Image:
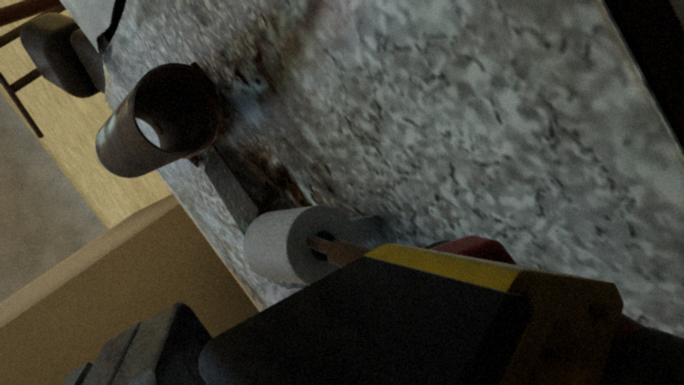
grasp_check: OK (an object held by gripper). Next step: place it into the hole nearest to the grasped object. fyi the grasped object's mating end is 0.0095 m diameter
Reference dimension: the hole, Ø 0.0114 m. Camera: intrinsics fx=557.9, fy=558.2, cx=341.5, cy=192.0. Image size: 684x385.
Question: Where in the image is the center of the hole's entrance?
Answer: (323, 245)

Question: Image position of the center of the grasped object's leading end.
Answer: (305, 238)

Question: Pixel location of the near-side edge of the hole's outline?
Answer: (311, 245)

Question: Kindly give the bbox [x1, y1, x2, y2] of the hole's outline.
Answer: [311, 232, 335, 259]

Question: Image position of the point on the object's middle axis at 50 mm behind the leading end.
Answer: (361, 261)

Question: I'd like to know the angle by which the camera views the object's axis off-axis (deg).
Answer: 23°

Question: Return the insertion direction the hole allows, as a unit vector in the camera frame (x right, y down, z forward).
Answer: [-0.48, 0.08, 0.87]

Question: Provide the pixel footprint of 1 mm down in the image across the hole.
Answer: 2.4

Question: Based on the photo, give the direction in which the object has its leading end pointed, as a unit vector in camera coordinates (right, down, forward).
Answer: [-0.43, -0.07, 0.90]

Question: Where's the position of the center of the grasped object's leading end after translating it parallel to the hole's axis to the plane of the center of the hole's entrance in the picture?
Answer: (304, 238)

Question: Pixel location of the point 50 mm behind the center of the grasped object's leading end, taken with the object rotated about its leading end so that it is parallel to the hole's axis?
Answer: (369, 238)

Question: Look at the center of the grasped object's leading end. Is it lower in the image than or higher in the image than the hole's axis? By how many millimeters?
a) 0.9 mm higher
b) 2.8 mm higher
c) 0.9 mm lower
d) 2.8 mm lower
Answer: b

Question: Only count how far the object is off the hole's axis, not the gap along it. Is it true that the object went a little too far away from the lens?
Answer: No

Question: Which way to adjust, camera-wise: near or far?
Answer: Far.

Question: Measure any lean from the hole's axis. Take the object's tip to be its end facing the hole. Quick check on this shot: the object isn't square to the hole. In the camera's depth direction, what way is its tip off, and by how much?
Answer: Away from the camera, 3°

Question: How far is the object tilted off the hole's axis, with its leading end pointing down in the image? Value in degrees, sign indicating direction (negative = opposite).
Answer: -9

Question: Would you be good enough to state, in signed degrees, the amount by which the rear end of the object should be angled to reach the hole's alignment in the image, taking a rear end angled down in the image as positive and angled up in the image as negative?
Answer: -9°
